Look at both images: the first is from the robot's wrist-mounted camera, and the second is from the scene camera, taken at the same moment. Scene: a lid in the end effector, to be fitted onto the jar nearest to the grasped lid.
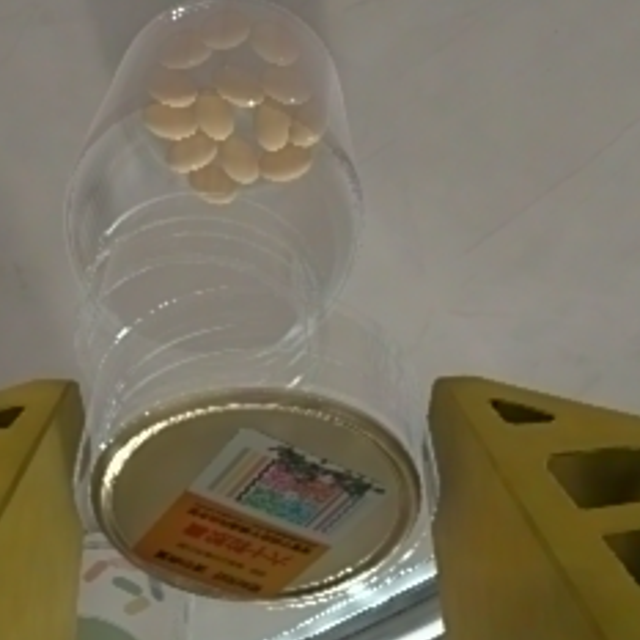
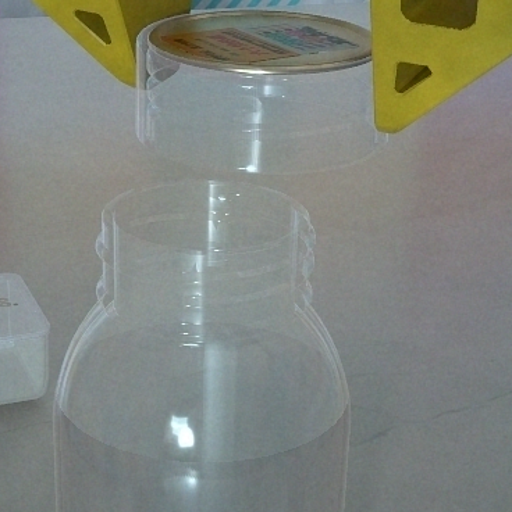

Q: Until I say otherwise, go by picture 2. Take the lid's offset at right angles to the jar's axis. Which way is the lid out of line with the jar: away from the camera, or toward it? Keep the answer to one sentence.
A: It is out of line toward the camera.

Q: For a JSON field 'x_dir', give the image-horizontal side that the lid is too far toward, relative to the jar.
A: right

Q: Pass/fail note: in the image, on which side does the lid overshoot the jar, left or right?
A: Right

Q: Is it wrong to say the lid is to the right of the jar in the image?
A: No
